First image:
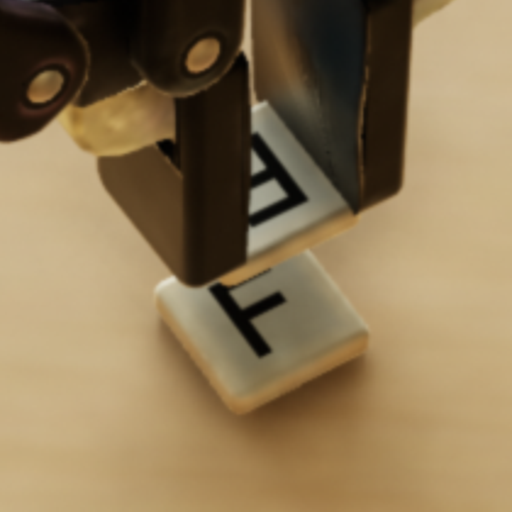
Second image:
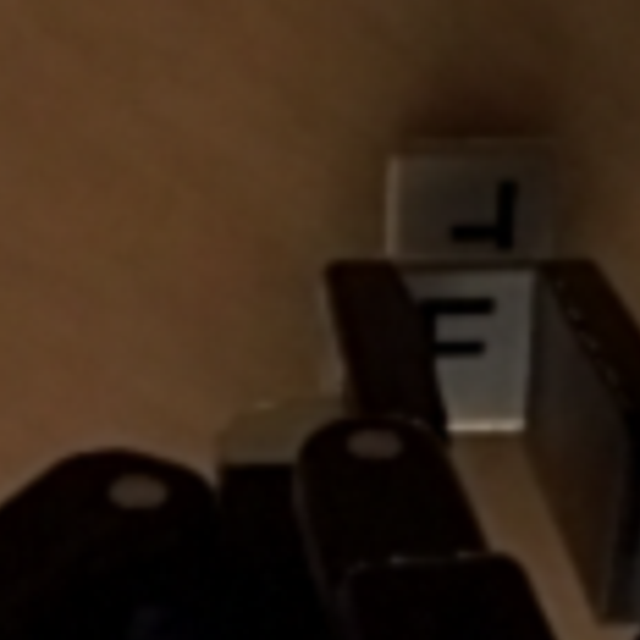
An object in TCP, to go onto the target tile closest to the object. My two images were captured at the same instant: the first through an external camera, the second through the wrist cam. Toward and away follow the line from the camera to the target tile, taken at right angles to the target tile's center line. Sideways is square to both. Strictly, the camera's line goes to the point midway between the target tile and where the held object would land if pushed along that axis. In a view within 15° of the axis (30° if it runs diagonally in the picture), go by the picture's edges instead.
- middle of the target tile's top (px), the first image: (262, 307)
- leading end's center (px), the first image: (251, 201)
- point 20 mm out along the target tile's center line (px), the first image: (271, 207)
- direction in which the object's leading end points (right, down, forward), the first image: [-0.04, 0.54, 0.84]
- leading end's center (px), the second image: (449, 335)
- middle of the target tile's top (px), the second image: (477, 231)
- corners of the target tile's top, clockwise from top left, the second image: (393, 147), (566, 144), (557, 311), (388, 316)
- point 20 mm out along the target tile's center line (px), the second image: (518, 291)
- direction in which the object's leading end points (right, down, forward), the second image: [-0.04, -0.28, 0.96]
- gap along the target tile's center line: 7.0 mm
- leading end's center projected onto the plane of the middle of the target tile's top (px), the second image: (437, 313)
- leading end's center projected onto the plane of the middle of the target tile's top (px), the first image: (248, 235)

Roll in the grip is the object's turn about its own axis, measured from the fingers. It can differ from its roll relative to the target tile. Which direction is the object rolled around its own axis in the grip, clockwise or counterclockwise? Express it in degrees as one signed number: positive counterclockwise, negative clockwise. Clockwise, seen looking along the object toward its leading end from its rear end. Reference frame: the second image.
0

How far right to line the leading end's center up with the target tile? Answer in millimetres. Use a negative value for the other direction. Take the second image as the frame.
8.2

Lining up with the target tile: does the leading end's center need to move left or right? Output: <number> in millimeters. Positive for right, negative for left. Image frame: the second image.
8.2

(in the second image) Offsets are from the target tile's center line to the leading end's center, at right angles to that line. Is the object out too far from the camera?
Yes

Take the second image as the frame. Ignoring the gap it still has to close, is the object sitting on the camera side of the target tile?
No

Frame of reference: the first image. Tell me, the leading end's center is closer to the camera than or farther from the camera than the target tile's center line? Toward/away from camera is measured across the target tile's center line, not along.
farther

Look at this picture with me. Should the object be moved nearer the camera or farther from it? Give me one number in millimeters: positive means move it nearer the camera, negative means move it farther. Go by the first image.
+9.8 mm
